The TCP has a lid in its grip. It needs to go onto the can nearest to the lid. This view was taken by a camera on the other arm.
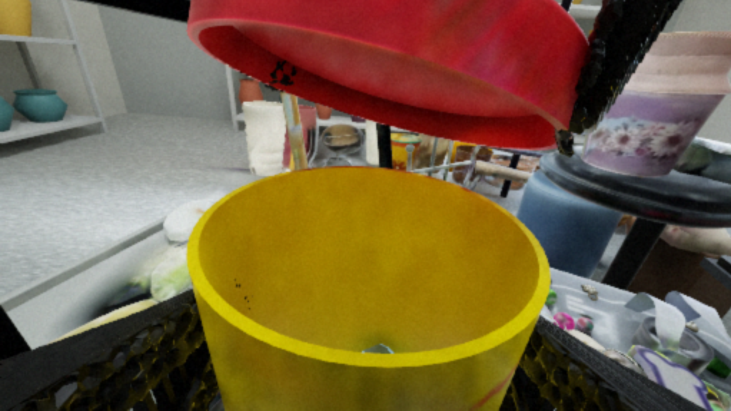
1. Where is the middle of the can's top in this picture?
[370, 217]

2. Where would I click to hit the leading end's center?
[379, 106]

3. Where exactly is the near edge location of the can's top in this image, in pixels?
[358, 369]

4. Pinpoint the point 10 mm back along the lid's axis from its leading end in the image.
[389, 67]

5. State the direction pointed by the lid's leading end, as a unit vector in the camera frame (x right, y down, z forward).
[-0.26, 0.95, 0.18]

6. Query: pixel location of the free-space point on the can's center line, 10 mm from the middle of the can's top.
[373, 181]

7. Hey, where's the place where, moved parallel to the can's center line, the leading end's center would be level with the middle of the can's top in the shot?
[371, 195]

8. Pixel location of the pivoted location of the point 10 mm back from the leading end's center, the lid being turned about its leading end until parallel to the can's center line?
[382, 64]

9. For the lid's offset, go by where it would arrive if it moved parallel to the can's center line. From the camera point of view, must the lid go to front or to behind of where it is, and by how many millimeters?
To front, 14 mm

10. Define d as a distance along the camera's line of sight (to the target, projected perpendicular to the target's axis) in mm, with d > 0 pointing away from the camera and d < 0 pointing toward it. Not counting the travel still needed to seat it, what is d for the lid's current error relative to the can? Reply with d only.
14

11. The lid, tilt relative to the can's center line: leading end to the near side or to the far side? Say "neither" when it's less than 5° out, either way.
Near side

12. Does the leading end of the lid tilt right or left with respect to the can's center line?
Left

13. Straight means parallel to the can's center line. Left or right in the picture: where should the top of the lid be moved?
Left
